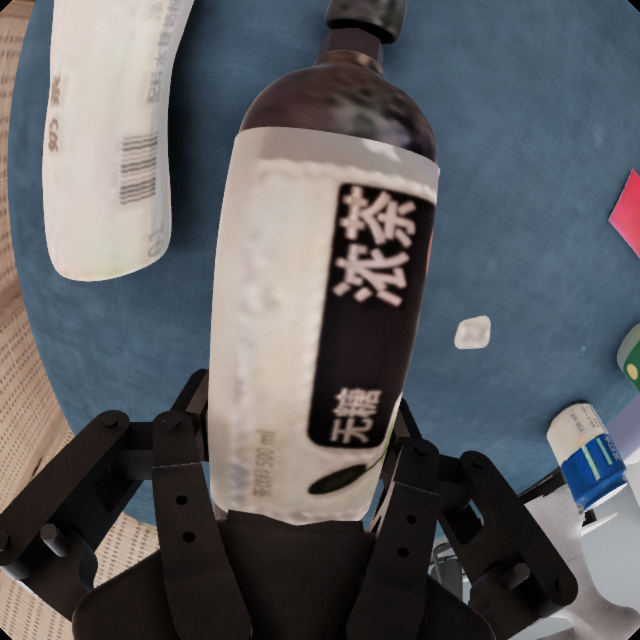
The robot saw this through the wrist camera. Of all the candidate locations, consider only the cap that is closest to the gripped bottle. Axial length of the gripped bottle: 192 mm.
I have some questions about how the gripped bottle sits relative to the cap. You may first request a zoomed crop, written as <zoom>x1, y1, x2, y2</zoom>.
<zoom>160, 0, 480, 320</zoom>
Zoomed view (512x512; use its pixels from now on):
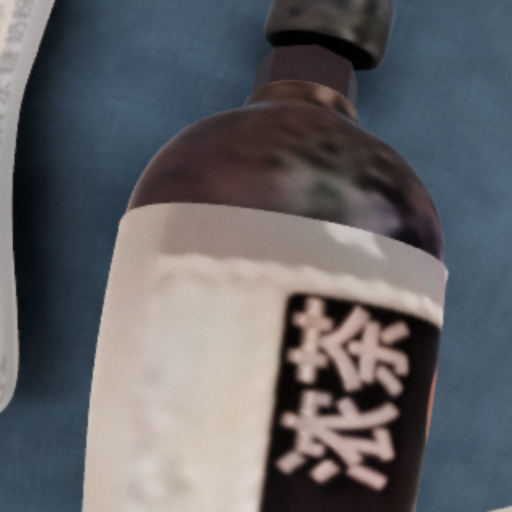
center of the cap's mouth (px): (321,50)
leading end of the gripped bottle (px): (308,74)
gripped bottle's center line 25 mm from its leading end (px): (295,156)
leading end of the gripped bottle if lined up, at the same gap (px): (314,75)
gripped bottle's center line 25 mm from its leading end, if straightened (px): (282,166)

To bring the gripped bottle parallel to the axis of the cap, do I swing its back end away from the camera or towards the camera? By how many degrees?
24 degrees away
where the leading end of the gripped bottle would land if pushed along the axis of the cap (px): (315,48)

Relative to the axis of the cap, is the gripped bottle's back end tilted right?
yes

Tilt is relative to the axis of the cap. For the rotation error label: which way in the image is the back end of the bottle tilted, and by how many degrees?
Right, 5°
